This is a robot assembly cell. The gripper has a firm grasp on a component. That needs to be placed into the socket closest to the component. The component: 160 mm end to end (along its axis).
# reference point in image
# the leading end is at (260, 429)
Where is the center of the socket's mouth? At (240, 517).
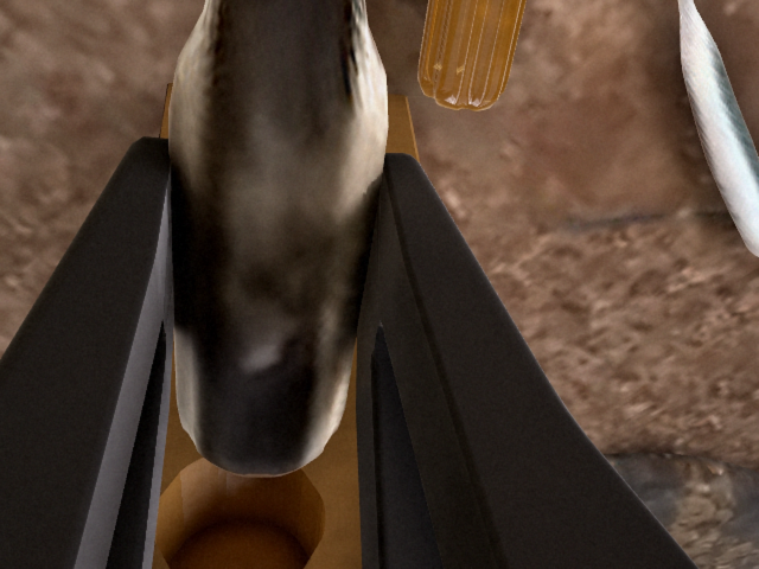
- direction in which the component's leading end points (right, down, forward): [-0.12, 0.72, 0.68]
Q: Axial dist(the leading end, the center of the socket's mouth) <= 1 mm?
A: no
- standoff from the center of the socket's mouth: 17.3 mm
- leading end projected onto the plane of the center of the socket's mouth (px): (258, 513)
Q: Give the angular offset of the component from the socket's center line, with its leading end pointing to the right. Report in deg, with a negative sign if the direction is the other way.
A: -0.5
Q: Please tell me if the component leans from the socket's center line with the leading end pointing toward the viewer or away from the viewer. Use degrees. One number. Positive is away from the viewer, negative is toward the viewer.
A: -0.2
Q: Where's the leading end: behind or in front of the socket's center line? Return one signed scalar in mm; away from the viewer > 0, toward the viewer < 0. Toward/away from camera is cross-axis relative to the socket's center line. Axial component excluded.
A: 0.5
